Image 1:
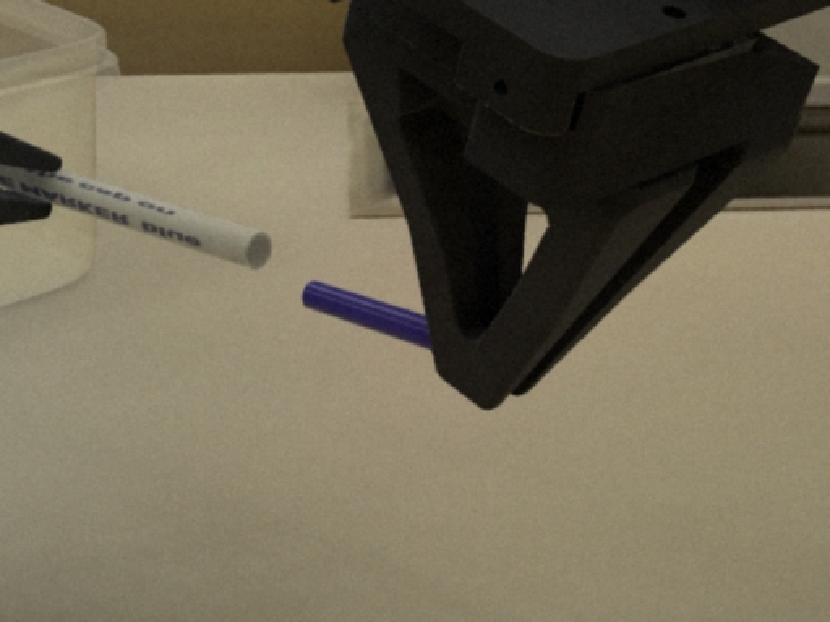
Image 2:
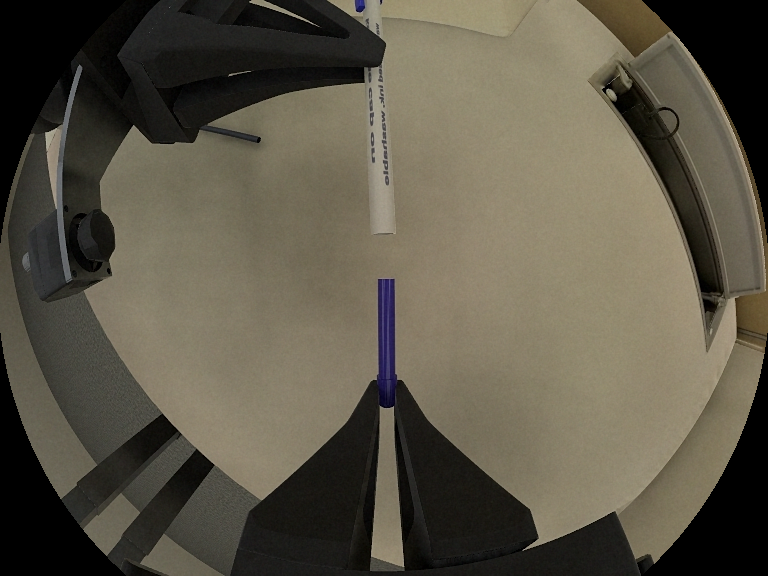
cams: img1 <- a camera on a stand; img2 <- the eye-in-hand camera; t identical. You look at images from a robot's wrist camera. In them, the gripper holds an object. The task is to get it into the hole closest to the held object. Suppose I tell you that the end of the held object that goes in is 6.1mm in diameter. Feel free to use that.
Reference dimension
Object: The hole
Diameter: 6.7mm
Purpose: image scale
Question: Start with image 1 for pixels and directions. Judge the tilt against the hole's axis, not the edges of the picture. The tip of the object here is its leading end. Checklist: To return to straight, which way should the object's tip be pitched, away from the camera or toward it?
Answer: The tip should be pitched 2.6° toward the camera.

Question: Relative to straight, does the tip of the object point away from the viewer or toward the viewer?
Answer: away

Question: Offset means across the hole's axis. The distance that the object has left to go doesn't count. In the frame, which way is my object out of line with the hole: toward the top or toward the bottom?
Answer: bottom

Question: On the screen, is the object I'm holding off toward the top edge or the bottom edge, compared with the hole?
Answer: bottom

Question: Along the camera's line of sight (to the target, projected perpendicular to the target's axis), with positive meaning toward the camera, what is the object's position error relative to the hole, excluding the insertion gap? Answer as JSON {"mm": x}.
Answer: {"mm": -3.2}

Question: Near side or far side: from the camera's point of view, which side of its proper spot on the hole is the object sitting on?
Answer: Far side

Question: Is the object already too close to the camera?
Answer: No
